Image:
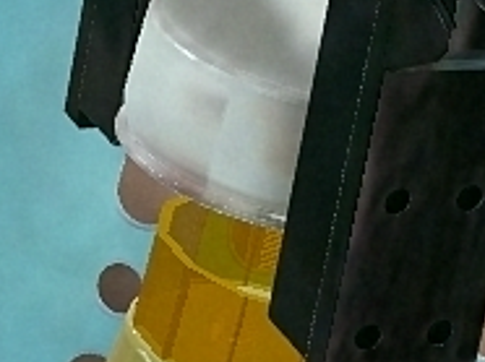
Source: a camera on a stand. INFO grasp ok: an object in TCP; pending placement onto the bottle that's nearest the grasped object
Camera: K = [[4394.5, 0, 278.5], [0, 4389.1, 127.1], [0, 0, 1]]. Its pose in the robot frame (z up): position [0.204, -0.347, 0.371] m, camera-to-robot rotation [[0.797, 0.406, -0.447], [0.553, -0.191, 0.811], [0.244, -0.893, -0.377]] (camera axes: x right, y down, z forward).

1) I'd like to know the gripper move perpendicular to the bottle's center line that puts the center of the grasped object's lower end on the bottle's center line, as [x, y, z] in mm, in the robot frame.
[6.3, -1.7, 0.0]
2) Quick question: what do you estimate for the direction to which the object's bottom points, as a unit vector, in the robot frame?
[0.00, -0.01, -1.00]
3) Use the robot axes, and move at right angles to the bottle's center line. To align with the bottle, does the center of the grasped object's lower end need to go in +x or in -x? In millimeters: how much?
6.3 mm +x
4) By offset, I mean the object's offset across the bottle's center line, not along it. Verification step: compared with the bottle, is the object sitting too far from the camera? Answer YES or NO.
YES
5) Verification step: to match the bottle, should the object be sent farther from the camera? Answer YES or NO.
NO
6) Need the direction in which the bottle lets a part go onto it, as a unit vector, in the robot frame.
[0.00, 0.00, -1.00]
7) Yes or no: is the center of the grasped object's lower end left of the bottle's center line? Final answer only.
yes
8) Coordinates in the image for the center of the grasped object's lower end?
(274, 164)
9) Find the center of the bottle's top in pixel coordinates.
(292, 251)
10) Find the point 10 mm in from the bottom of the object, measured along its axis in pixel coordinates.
(295, 88)
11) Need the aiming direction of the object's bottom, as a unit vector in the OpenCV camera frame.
[-0.25, 0.90, 0.37]
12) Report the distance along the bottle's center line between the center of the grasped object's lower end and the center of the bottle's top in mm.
8.3 mm
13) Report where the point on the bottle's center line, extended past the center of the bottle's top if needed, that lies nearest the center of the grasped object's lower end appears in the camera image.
(309, 189)
